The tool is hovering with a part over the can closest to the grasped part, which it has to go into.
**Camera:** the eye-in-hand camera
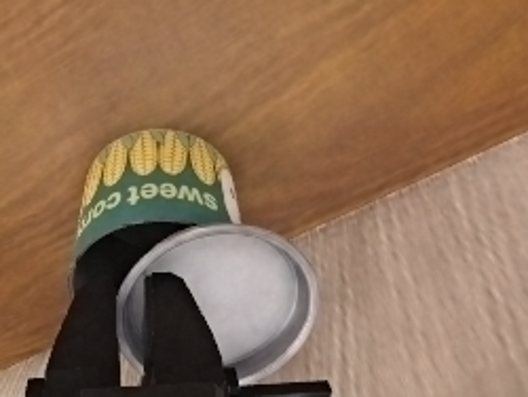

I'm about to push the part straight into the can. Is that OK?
Not yet. Tilt the part's rear end 6° left and 9° to the far side, pivoting on its leading end. Shift the part 17.8 mm left and 3.4 mm to the far side. Then guide it straight in.
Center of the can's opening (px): (160, 286)
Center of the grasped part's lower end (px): (213, 297)
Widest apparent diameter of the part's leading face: 177 px
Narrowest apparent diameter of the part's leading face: 140 px
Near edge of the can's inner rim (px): (153, 219)
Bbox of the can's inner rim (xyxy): [72, 220, 247, 341]
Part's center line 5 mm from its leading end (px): (216, 307)
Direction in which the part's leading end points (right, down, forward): [-0.12, -0.35, 0.93]
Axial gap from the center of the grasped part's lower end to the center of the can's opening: 9.1 mm
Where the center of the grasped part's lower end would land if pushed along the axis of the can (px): (210, 276)
